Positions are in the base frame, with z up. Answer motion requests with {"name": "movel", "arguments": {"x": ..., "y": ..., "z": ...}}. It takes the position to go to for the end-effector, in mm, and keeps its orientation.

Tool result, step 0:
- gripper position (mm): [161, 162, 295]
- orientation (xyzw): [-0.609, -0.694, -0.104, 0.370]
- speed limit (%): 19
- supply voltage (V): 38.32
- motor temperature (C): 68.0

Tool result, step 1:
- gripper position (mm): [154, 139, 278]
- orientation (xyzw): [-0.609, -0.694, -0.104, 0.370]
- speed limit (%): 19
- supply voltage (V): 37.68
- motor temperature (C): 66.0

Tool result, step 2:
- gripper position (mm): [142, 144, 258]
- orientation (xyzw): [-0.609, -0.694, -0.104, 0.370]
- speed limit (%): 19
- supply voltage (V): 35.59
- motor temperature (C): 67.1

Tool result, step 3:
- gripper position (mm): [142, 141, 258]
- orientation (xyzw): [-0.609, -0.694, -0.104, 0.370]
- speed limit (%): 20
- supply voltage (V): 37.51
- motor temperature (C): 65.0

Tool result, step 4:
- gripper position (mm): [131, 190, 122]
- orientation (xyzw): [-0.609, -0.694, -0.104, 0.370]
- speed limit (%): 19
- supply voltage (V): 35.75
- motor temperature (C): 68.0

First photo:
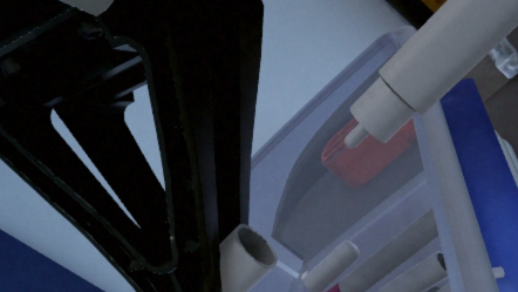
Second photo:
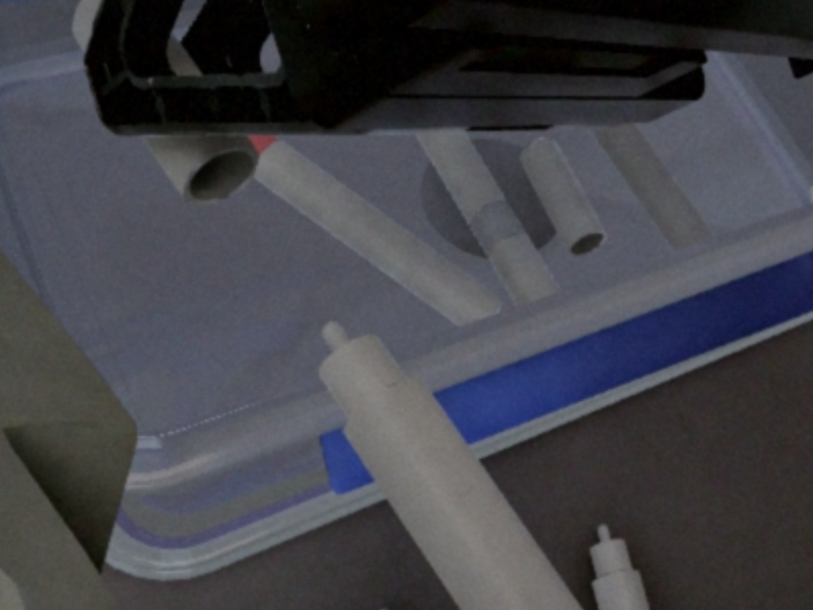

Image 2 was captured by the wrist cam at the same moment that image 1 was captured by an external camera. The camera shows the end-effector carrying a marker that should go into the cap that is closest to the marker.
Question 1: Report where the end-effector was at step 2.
[142, 144, 258]
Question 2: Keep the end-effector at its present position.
{"name": "movel", "arguments": {"x": 131, "y": 190, "z": 122}}
